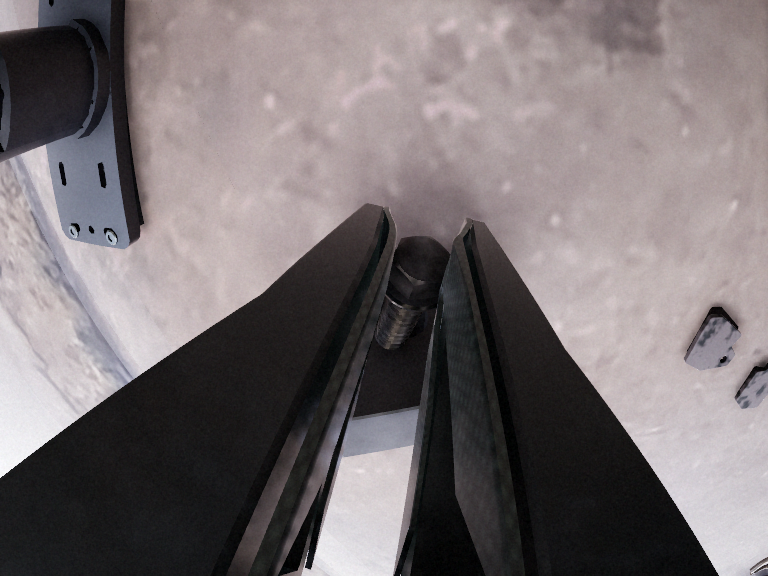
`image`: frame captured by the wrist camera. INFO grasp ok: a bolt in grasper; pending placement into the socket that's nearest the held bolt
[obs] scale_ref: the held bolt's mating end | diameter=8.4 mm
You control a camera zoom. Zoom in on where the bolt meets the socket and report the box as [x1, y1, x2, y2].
[260, 240, 480, 460]
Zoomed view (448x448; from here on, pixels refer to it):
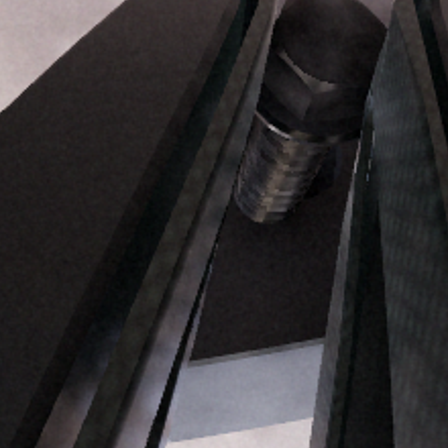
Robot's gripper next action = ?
Tilt the bolt's tail end 10.2 degrees to the left and 10.7 degrees away from the viewer, pivoting on its leading end. Move the bolt 3 mm to the right and 7 mm away from the viewer. Then slide it straight in.
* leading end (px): (267, 192)
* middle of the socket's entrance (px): (289, 157)
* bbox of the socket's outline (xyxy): [235, 115, 342, 201]
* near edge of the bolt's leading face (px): (265, 224)
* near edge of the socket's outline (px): (288, 201)
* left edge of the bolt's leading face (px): (232, 189)
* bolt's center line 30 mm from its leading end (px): (323, 61)
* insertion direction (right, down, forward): [0.02, 0.66, 0.75]
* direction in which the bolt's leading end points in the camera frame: [-0.15, 0.50, 0.85]
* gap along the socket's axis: 2 mm
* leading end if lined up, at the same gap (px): (289, 148)
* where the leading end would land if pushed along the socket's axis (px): (267, 200)
